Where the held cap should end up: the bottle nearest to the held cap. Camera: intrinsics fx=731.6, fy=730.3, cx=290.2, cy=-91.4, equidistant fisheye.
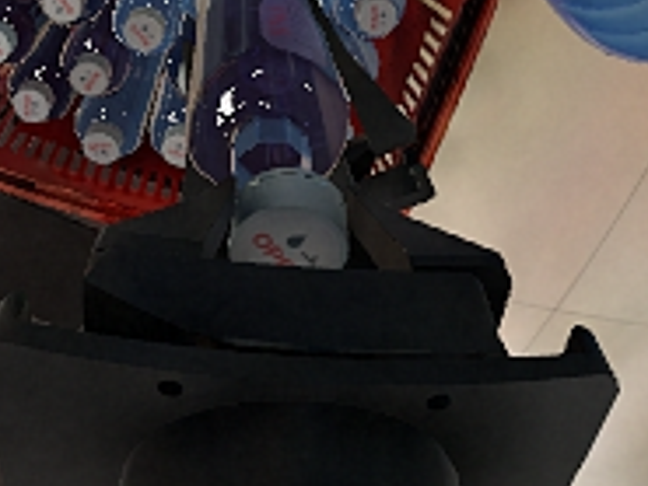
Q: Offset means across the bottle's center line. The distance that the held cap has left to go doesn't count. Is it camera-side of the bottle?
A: Yes.

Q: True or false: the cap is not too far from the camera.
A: True

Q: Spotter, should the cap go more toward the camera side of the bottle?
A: No

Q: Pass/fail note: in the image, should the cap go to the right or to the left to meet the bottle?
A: To the left
